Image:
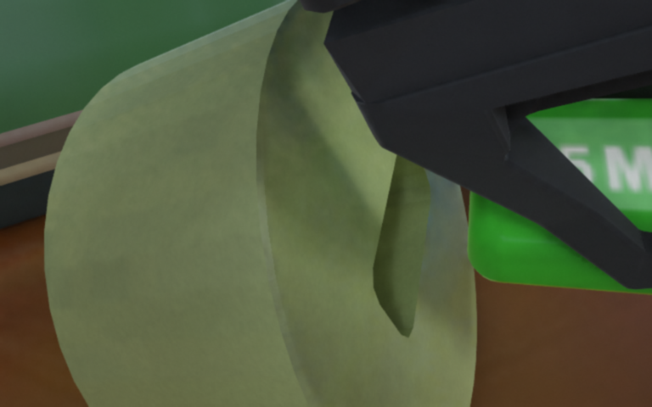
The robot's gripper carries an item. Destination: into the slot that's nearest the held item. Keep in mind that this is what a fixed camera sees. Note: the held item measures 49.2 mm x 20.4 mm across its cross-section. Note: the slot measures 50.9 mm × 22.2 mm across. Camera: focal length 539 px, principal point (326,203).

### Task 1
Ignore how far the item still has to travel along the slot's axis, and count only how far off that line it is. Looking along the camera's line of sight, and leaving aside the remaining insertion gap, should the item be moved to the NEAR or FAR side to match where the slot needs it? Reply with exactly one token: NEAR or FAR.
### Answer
NEAR

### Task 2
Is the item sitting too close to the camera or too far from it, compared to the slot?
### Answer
Too far

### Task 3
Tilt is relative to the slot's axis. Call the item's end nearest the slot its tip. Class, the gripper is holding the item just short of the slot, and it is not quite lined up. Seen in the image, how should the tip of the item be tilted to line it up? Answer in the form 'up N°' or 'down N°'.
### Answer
down 13°

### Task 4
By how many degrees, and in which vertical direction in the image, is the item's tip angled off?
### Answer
13° up

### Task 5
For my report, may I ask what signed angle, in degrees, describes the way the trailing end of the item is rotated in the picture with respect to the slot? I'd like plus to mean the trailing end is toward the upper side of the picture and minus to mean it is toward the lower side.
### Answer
-13°

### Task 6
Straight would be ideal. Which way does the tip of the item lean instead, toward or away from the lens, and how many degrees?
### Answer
Toward the lens, 14°

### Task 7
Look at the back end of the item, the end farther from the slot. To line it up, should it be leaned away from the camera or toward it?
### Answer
Toward it

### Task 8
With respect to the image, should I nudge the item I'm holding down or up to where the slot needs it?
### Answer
down
